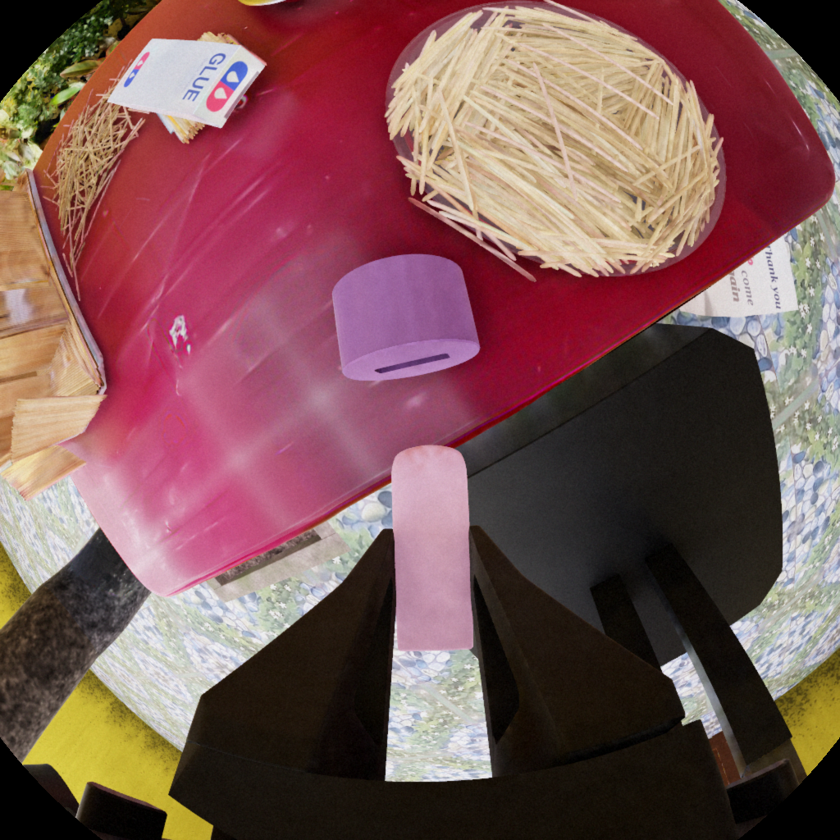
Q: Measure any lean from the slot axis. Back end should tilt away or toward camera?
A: away
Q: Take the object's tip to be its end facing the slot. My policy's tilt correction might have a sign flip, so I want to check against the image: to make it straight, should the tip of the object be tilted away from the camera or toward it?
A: The tip should be tilted toward the camera.
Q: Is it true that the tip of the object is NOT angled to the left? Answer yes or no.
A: yes
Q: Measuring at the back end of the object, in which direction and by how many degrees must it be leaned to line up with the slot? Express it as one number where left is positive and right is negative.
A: -8°
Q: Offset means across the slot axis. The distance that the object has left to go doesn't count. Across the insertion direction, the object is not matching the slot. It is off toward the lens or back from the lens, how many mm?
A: Back from the lens, 2.7 mm.
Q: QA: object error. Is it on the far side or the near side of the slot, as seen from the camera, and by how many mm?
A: Far side, 2.7 mm
